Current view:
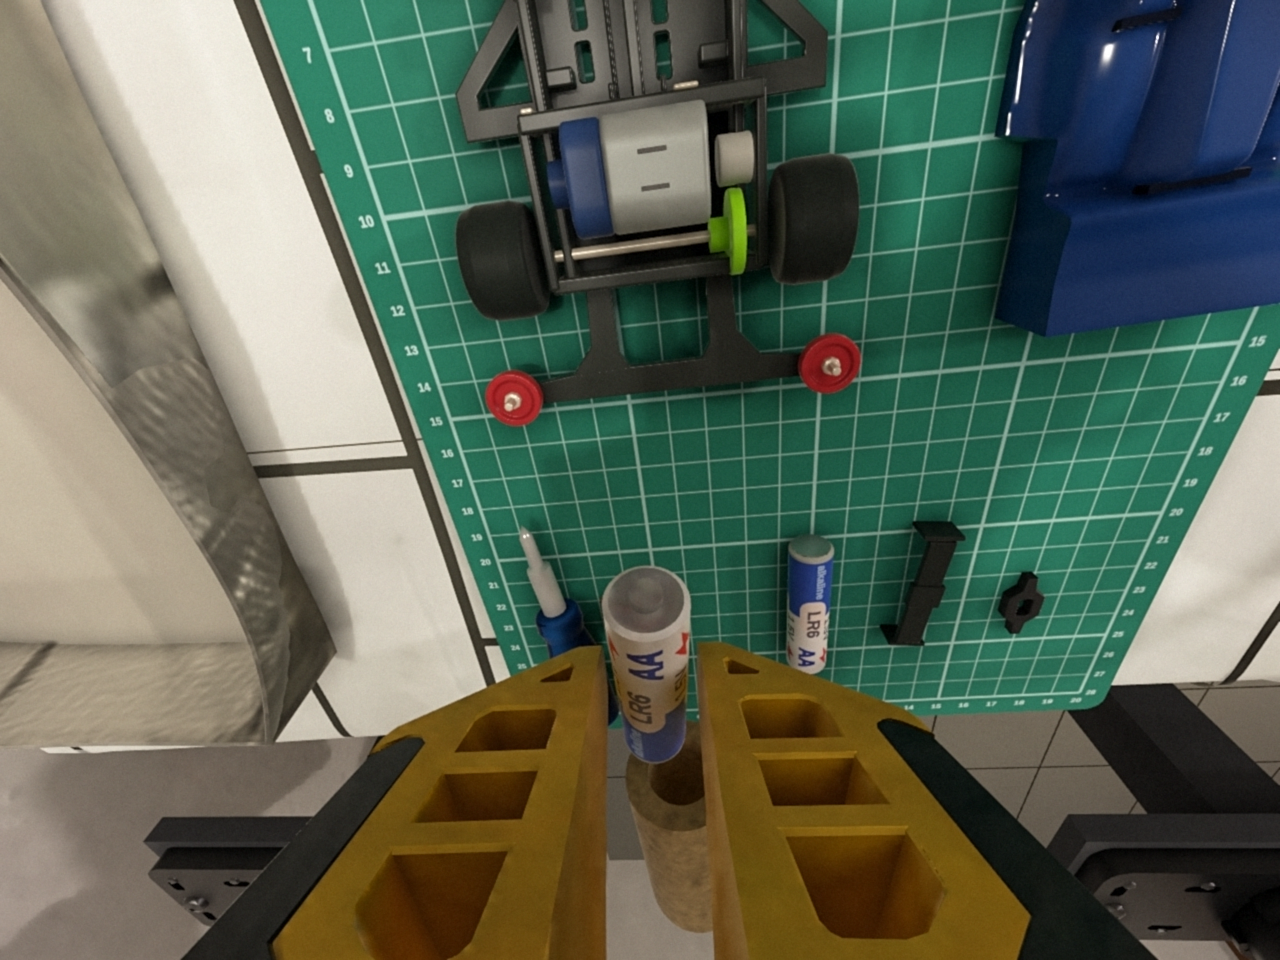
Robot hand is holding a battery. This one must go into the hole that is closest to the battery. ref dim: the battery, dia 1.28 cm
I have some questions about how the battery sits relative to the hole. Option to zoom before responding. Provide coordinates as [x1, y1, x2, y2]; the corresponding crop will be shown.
[530, 510, 940, 920]
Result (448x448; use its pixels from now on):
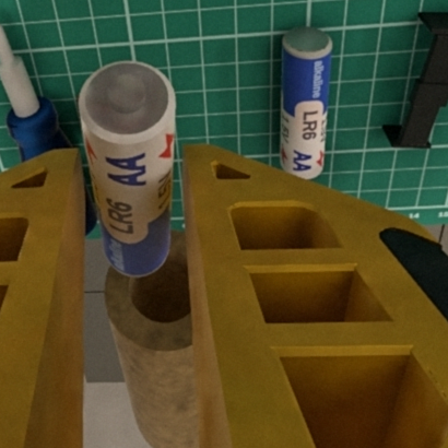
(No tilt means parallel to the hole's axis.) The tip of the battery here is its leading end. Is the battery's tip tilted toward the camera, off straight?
No.
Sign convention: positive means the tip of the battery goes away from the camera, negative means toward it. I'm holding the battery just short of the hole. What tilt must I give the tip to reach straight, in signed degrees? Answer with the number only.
-14
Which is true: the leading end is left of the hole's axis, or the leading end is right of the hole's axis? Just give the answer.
Left
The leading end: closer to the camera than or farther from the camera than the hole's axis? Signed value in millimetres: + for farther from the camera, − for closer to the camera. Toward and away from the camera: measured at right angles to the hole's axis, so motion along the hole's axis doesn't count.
-1
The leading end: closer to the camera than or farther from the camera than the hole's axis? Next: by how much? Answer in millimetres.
1 mm closer
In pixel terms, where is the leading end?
(136, 242)
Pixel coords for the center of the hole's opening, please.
(164, 284)
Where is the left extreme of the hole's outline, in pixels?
(129, 291)
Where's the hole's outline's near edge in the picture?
(172, 322)
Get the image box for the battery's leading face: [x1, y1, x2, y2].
[103, 209, 169, 279]
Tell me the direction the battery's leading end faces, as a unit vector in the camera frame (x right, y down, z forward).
[0.05, 0.73, 0.68]
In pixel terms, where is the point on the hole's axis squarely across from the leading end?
(156, 235)
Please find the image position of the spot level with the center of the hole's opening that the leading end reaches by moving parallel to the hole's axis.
(145, 290)
